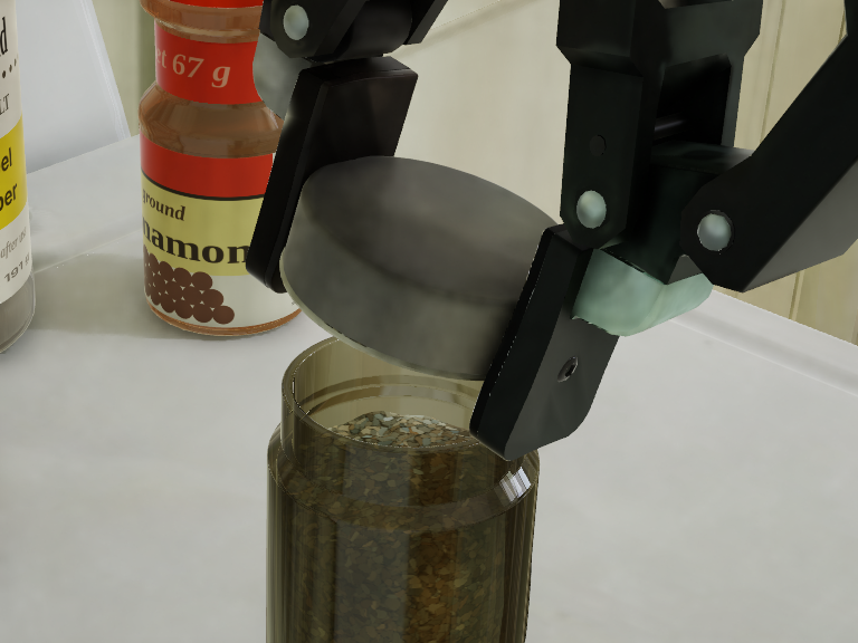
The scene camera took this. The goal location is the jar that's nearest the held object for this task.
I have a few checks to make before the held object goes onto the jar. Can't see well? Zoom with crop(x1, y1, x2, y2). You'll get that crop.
crop(0, 120, 520, 640)
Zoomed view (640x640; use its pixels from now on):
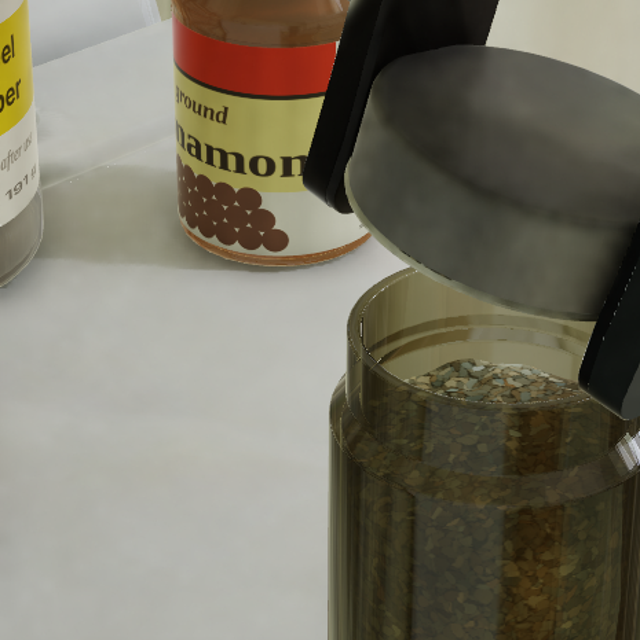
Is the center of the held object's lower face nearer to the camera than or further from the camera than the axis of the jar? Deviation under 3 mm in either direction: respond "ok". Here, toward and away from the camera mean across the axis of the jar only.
Further
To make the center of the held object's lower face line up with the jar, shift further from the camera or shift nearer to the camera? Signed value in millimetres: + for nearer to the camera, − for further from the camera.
4.2
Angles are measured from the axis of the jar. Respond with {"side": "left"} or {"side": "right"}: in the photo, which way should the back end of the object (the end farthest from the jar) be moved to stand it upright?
{"side": "left"}
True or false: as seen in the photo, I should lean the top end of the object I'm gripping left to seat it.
True
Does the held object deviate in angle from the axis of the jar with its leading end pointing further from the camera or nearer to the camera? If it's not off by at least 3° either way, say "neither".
neither
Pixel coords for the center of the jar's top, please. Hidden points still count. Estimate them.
(500, 326)
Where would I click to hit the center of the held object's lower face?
(518, 221)
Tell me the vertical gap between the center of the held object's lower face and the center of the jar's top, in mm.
13.0 mm
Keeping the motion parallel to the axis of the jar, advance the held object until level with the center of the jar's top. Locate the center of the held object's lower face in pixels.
(513, 310)
